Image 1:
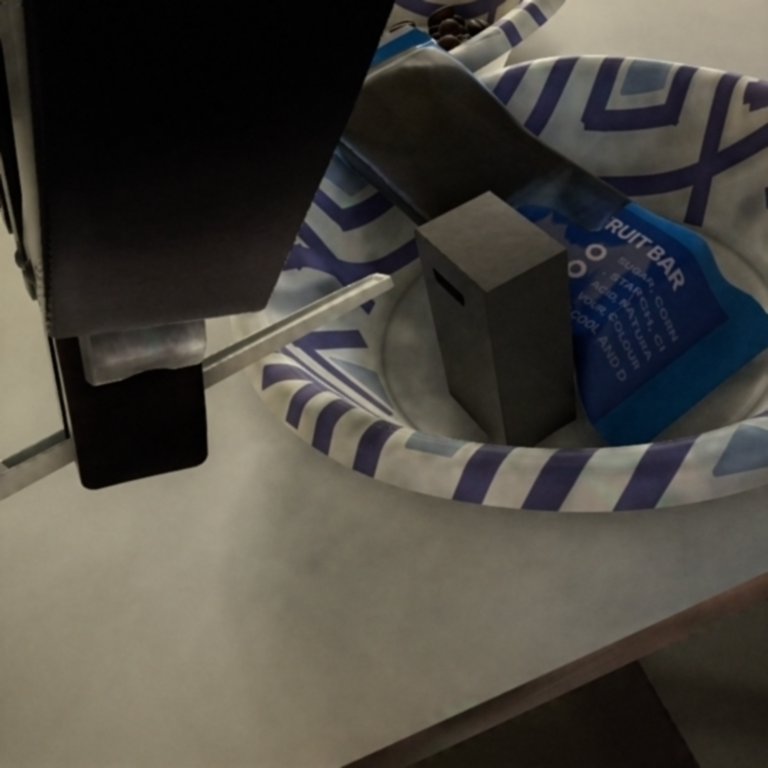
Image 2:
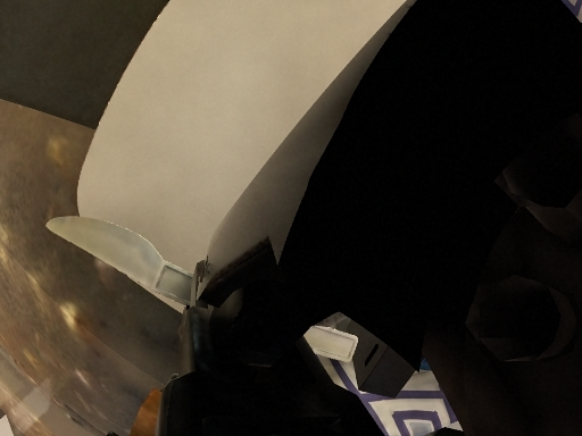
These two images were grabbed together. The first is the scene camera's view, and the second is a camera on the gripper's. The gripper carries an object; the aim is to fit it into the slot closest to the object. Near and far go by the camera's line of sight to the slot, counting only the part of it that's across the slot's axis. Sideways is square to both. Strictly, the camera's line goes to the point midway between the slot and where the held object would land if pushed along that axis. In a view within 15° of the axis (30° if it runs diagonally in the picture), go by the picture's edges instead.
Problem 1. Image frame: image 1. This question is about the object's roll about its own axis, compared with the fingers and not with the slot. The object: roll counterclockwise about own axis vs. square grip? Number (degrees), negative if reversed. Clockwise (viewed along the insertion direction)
+24
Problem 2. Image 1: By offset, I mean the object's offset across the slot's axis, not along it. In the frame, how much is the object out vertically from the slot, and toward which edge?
7.1 mm, toward the top edge
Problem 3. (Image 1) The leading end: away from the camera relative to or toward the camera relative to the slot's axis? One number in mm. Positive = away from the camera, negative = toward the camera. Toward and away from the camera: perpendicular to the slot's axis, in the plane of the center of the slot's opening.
-1.2
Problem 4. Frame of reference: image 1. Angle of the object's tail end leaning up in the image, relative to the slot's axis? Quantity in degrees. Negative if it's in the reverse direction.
-1
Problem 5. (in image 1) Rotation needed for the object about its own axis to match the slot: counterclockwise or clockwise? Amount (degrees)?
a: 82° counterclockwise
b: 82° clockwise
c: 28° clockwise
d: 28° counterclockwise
c
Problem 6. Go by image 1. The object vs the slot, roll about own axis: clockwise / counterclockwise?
Counterclockwise
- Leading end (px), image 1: [385, 279]
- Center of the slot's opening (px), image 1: [448, 287]
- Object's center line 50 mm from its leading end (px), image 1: [146, 407]
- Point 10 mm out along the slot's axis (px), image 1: [405, 310]
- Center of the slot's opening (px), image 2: [371, 354]
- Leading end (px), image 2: [354, 349]
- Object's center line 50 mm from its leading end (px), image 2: [225, 305]
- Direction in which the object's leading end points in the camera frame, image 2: [0.93, 0.36, 0.00]
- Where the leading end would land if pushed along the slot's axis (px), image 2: [378, 356]
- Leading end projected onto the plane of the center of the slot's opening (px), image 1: [433, 253]
